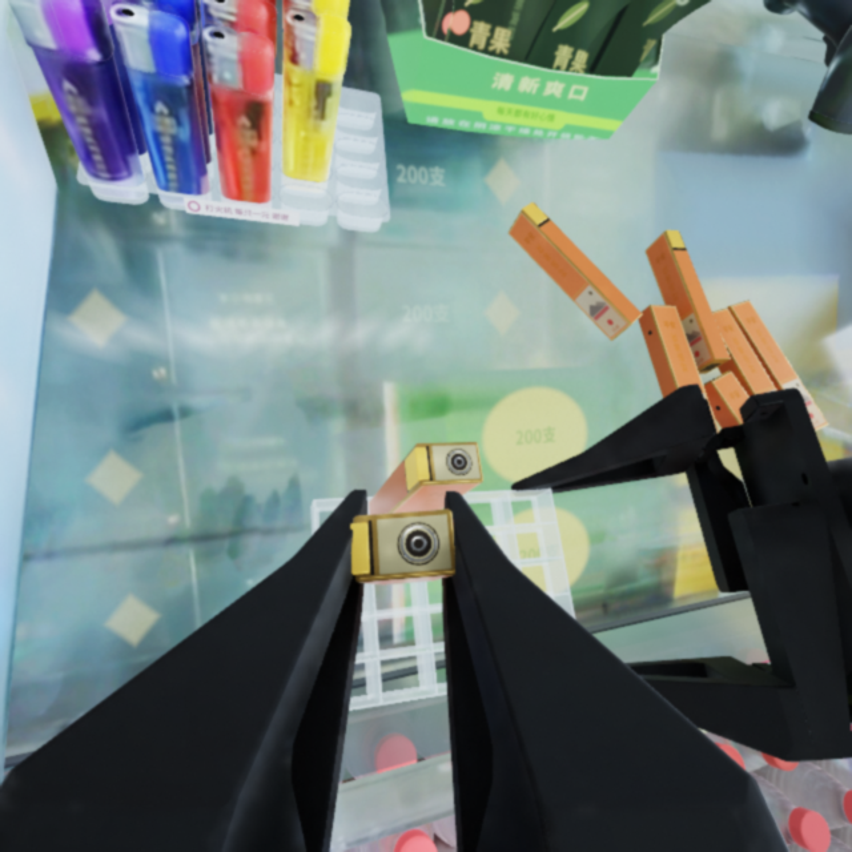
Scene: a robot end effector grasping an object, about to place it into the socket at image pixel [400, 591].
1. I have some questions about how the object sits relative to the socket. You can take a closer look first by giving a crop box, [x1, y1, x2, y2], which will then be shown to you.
[310, 490, 520, 700]
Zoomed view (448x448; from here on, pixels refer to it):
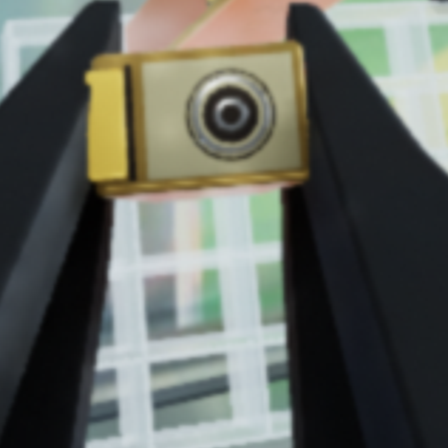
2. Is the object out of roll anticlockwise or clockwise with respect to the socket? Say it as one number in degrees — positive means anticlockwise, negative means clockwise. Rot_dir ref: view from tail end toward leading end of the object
-1
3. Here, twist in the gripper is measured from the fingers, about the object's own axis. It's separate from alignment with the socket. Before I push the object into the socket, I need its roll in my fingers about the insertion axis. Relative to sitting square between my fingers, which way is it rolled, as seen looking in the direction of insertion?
Counterclockwise
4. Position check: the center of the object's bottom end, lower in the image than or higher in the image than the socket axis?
higher
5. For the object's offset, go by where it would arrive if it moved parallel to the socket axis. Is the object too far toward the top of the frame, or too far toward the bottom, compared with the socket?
Too far toward the top
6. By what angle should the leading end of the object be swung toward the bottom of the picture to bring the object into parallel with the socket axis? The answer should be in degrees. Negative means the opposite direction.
4
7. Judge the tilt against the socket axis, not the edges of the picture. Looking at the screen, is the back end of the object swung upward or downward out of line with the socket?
downward
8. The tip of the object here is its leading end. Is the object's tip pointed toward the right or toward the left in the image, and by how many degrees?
Toward the right, 14°
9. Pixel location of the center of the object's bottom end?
(205, 159)
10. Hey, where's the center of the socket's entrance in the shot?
(192, 217)
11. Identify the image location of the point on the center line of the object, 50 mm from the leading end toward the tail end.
(203, 139)
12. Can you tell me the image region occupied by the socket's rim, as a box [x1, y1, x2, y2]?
[135, 172, 249, 264]
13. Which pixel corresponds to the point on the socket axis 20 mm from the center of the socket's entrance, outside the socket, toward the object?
(222, 208)
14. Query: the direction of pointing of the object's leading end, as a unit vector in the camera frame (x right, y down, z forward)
[-0.03, 0.30, 0.95]
